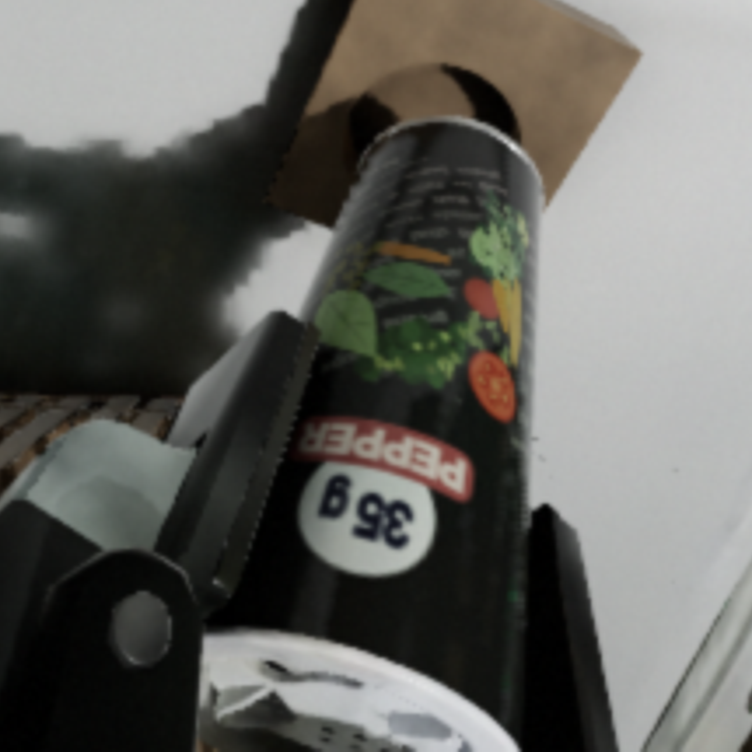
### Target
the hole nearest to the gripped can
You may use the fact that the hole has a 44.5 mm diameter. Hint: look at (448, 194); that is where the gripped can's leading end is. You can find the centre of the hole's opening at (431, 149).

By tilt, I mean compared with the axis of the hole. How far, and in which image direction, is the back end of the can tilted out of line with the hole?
10° to the left
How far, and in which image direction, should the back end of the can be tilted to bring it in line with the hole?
10° to the right
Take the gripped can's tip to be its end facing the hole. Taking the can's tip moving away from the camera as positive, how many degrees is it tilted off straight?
-10°
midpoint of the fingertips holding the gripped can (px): (388, 445)
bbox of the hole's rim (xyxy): [343, 63, 521, 227]
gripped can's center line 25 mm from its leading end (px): (429, 276)
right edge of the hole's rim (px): (521, 145)
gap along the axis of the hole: 25 mm
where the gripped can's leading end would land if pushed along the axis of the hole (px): (445, 148)
